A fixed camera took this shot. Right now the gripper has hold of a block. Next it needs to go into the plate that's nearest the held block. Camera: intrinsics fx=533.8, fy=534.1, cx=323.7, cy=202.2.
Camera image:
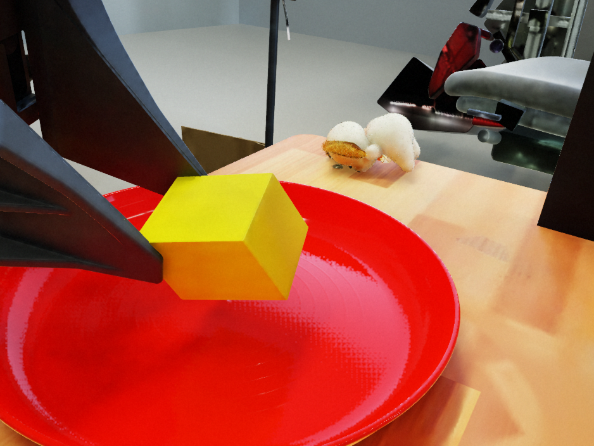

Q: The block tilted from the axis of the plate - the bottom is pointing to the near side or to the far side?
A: far side
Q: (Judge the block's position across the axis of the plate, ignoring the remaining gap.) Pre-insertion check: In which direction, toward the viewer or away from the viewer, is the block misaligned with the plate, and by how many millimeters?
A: Toward the viewer, 12.0 mm
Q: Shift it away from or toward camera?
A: Away
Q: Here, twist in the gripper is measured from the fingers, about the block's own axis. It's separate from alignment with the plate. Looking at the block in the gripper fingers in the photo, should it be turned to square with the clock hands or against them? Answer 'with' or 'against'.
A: with
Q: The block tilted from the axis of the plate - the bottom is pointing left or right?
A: right
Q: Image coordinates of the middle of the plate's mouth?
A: (227, 268)
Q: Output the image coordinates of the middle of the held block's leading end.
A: (248, 261)
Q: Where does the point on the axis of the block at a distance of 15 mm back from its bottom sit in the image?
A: (238, 229)
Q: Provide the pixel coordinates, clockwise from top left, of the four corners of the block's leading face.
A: (215, 229), (308, 227), (287, 301), (179, 300)
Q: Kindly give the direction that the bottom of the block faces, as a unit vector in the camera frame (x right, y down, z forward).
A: [0.15, 0.82, 0.56]
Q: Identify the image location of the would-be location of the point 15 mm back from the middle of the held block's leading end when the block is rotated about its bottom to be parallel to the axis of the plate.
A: (248, 226)
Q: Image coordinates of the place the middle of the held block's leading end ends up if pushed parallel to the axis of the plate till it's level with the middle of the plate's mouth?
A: (247, 285)
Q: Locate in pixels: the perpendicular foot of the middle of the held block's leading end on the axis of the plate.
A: (227, 245)
